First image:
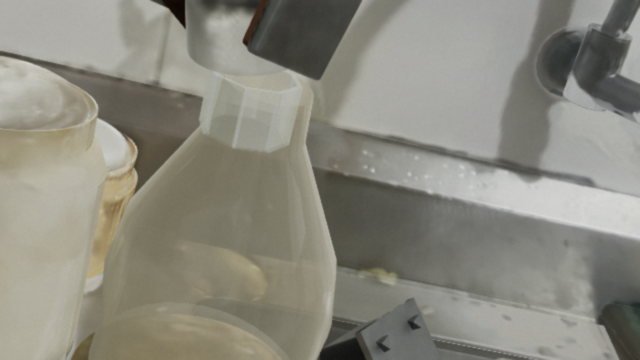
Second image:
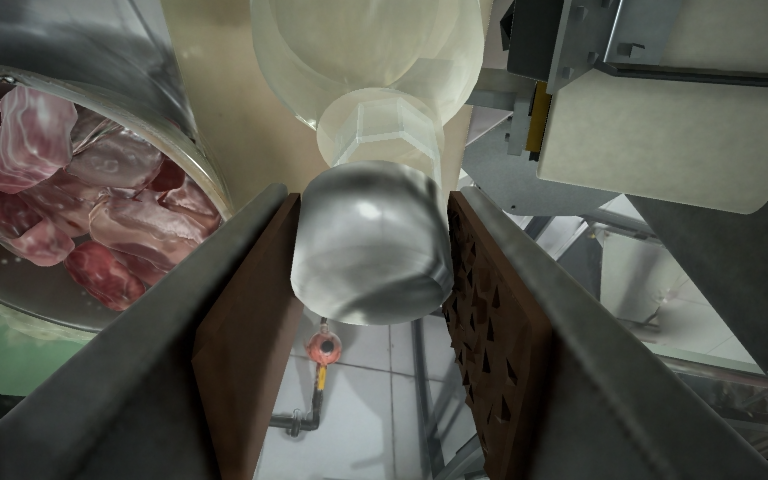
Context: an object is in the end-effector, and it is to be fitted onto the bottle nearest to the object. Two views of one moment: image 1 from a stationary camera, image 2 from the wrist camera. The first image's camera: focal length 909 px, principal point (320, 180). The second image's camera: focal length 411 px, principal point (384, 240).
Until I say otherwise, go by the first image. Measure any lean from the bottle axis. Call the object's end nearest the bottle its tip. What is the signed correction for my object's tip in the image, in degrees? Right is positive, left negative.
-11°

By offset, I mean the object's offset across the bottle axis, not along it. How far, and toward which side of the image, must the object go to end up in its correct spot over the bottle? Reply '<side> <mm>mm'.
right 4mm

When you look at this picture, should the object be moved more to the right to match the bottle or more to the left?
right

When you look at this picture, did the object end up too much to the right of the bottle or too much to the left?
left

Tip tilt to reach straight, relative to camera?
11° toward the camera.

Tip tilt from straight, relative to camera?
11° away from the camera.
